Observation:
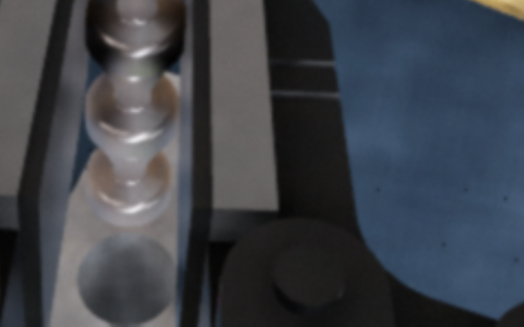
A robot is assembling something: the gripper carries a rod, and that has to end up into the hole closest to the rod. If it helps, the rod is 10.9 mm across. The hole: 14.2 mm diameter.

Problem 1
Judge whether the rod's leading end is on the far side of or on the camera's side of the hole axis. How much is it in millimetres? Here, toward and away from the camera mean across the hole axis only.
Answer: Far side, 1.6 mm
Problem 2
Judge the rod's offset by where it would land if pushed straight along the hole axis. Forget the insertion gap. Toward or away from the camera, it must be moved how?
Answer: Toward the camera
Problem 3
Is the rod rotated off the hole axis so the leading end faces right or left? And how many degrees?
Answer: Left, 1 degree
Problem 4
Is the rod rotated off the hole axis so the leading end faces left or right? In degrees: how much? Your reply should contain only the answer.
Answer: Left, 1 degree
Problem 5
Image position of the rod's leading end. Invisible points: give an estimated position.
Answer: [128, 191]
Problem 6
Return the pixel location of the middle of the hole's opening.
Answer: [127, 278]
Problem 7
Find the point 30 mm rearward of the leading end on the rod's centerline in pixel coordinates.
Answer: [135, 47]
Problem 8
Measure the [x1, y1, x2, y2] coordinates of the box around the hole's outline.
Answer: [77, 233, 177, 325]
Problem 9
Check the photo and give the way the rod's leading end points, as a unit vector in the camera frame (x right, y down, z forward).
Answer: [-0.10, 0.67, 0.74]
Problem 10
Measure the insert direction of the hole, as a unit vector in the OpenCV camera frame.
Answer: [-0.08, 0.67, 0.74]
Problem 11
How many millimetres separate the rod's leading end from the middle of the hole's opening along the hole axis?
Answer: 20.9 mm
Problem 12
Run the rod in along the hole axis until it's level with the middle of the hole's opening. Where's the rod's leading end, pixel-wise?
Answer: [126, 267]
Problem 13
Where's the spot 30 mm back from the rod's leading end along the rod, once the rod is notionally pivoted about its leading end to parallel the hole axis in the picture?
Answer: [131, 46]
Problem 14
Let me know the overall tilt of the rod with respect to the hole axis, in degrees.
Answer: 1 degree
